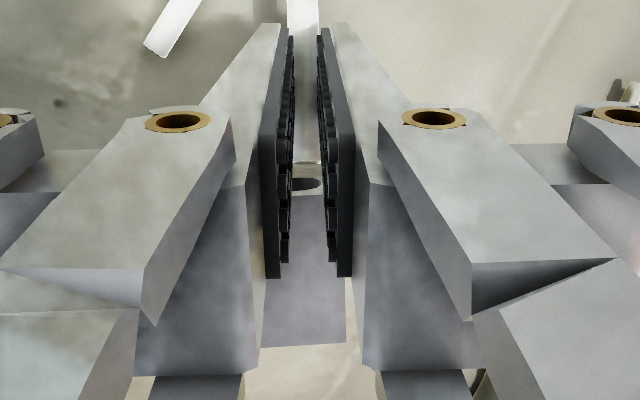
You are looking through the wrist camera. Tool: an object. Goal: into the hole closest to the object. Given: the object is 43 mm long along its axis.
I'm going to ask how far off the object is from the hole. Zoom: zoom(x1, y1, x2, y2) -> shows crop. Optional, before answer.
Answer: zoom(200, 50, 420, 270)
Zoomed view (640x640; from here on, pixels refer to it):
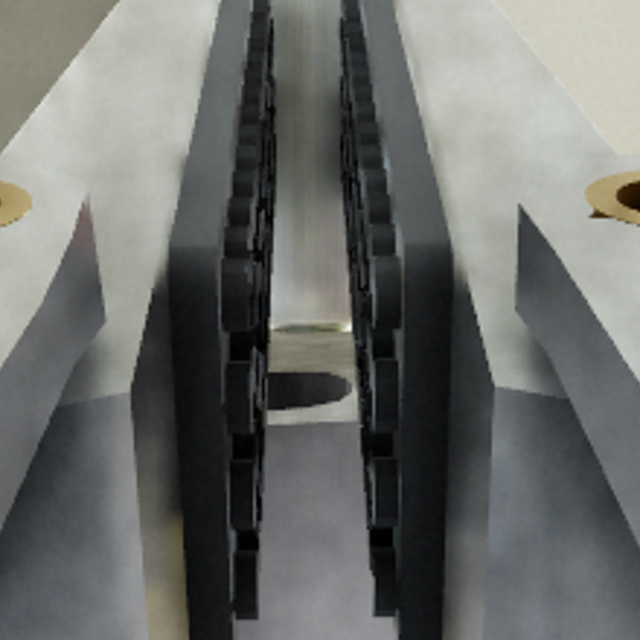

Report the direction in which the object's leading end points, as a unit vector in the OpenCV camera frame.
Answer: [0.03, 1.00, -0.07]

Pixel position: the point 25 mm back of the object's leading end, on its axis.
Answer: (303, 39)

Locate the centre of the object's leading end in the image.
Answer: (312, 329)

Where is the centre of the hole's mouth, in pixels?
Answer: (269, 390)

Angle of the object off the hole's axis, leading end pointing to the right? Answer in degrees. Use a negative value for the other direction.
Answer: -1

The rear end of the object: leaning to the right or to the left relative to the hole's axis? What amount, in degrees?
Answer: Right, 1°

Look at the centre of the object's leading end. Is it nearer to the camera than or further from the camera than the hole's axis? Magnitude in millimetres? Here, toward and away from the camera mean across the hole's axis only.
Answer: Further, 7.2 mm

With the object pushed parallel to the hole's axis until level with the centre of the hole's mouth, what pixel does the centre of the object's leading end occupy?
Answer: (314, 366)

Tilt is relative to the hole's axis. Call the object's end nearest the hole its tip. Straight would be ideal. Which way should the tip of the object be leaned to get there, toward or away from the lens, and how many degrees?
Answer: Away from the lens, 21°

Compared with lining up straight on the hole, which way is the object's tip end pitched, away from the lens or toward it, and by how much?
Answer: Toward the lens, 21°

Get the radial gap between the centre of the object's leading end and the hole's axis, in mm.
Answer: 8.2 mm
